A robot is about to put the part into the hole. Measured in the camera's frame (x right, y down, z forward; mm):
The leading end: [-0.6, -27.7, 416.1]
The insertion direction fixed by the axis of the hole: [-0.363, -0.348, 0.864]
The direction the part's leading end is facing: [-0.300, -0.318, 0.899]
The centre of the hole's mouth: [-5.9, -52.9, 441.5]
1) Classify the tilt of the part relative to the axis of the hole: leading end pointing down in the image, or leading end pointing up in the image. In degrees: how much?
Down, 2°

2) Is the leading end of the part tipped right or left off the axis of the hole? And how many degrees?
Right, 4°

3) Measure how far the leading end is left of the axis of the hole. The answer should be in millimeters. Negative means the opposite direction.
7.0

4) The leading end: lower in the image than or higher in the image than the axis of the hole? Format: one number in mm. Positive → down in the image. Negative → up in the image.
13.9
